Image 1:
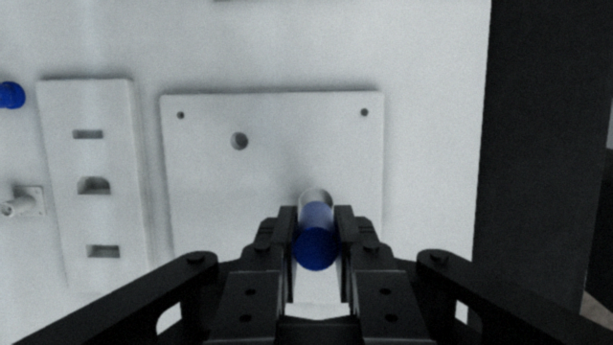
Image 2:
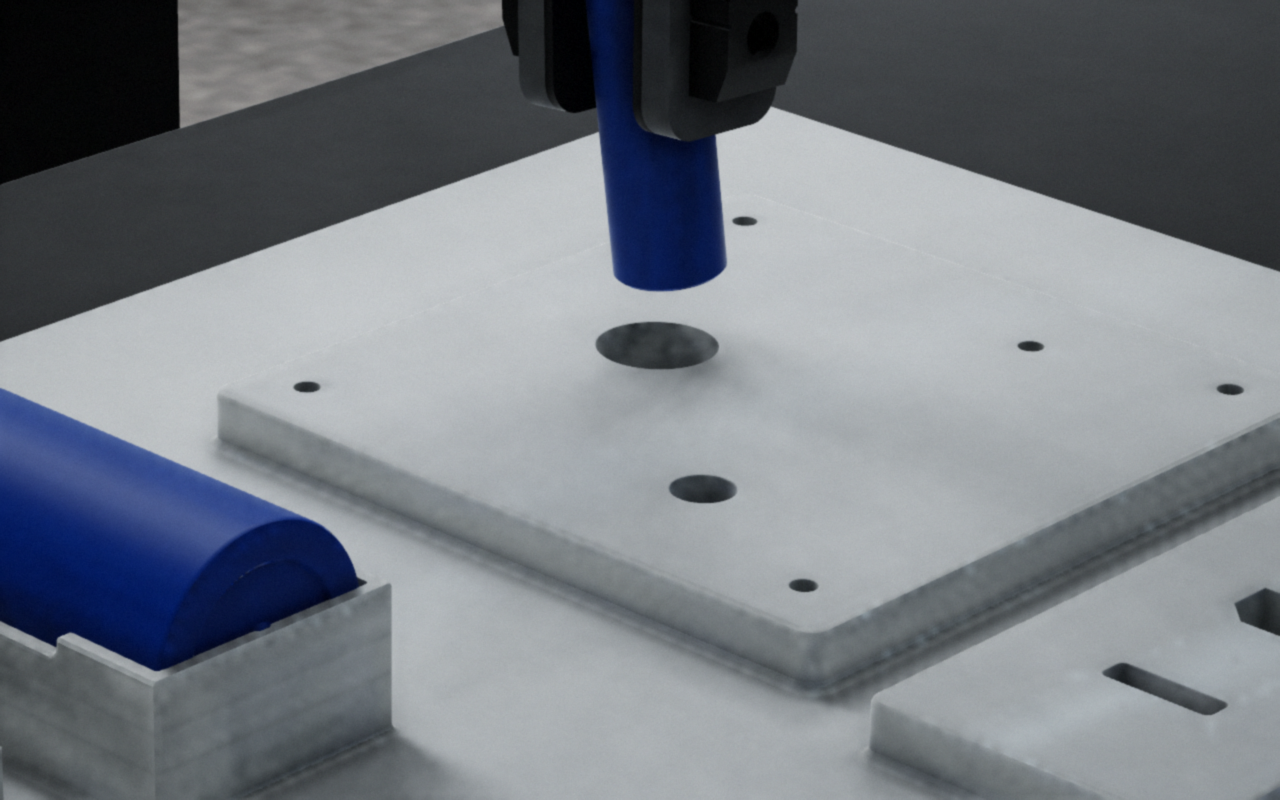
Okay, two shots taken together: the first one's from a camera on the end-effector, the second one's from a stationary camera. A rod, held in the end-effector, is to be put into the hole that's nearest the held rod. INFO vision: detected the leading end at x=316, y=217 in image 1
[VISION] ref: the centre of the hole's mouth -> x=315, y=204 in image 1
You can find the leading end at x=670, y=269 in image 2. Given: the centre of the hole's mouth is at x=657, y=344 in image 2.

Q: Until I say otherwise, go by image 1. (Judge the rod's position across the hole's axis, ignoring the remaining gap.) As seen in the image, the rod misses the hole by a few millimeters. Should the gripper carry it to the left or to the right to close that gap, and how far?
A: To the left, 1.7 mm
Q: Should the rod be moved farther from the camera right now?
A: No
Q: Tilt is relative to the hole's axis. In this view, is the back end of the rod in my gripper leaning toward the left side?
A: No
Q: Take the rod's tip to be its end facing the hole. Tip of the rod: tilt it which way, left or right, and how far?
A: 2.3° to the right
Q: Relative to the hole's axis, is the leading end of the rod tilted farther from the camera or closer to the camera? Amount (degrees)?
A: 6.1 degrees farther
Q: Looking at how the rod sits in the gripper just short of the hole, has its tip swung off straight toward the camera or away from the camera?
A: Its tip has swung 6.1° away from the camera.
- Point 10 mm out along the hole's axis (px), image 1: x=314, y=210
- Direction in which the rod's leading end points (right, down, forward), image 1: [0.03, -0.12, 0.99]
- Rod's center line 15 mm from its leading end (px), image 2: x=660, y=171
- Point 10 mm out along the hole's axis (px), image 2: x=658, y=278
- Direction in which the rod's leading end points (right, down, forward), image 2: [0.09, 0.91, 0.42]
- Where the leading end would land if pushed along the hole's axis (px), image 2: x=668, y=336
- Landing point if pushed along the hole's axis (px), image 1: x=317, y=210
